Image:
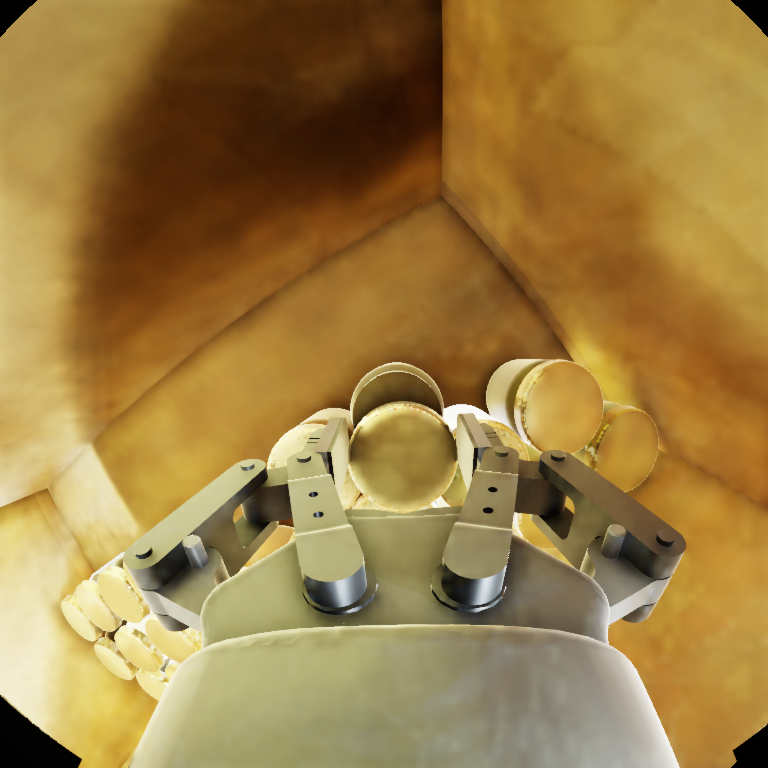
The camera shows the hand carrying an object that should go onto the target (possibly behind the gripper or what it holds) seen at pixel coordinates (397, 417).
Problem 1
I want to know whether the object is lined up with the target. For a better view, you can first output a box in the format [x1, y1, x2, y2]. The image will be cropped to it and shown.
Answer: [280, 310, 560, 590]
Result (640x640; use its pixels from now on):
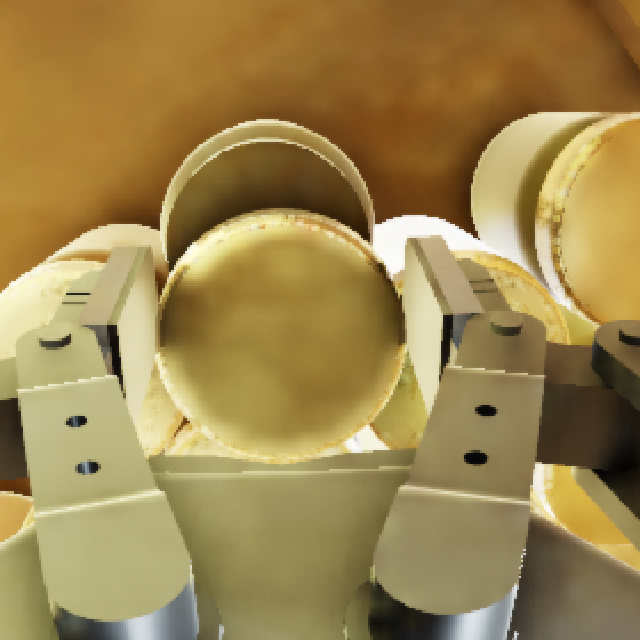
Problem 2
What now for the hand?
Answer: Tilt the object's back end 3 degrees toward the bottom of the picture, pivoting on its leading end. Shift the object 3 mm left and 17 mm toward the top of the picture. Then guide it straight on.
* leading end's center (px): x=280, y=331
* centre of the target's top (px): x=267, y=245
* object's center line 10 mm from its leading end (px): x=280, y=342
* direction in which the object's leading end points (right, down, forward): [0.05, -0.01, 1.00]
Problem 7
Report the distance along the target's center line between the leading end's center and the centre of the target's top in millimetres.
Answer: Unclear when looking along the axis: roughly 0 to 18 mm. A side view would settle it.
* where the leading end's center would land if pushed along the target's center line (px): x=280, y=324
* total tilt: 4 degrees
